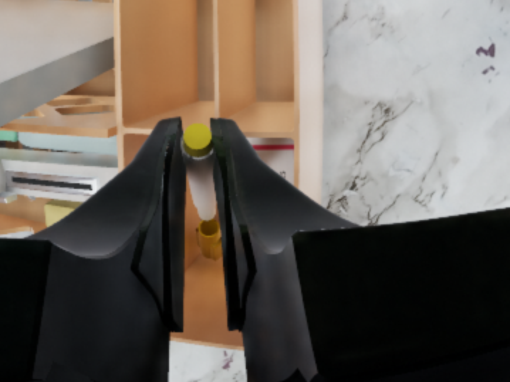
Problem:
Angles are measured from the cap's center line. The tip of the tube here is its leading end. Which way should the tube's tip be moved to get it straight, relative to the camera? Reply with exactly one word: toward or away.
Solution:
toward
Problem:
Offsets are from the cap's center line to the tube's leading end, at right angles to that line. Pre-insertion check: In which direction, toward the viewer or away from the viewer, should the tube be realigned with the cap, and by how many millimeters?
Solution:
Toward the viewer, 3 mm
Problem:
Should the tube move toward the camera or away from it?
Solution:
toward
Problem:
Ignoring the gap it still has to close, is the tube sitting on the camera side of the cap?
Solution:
No
